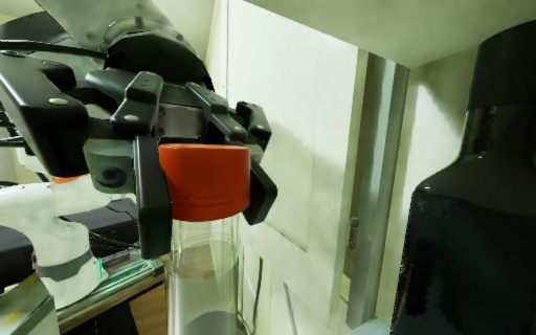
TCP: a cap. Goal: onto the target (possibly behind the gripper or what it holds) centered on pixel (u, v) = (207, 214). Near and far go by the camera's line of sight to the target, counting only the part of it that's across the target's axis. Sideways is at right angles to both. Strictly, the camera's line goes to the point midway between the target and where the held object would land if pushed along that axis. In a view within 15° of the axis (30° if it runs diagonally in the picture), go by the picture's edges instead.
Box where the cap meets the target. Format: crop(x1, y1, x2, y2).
crop(130, 130, 280, 280)
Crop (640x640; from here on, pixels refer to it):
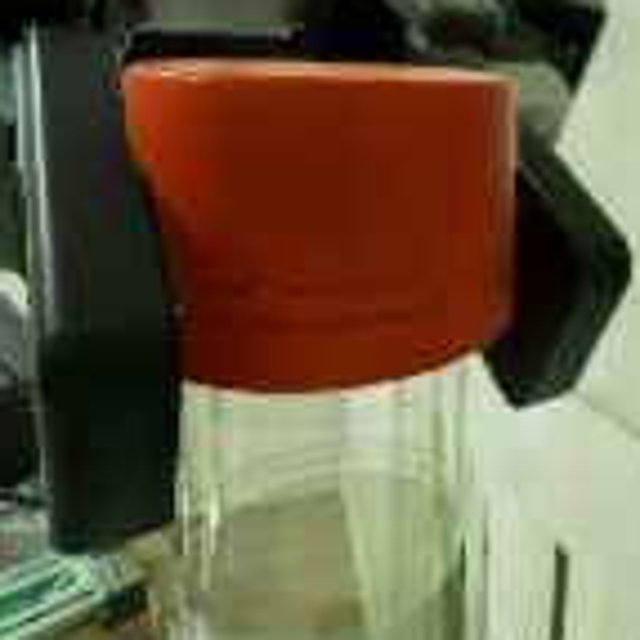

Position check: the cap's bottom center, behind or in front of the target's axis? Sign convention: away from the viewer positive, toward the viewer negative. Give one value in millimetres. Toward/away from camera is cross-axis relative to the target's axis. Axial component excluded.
-4

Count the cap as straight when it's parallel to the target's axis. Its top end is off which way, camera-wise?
Toward the camera.
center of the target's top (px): (330, 362)
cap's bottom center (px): (339, 313)
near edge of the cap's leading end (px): (341, 395)
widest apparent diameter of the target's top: 288 px
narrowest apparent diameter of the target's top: 110 px
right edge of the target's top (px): (463, 349)
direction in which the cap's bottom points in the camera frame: [-0.05, 0.99, 0.16]
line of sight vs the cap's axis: 69 degrees
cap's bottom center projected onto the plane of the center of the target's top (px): (340, 379)
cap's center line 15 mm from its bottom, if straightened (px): (339, 152)
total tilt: 2 degrees
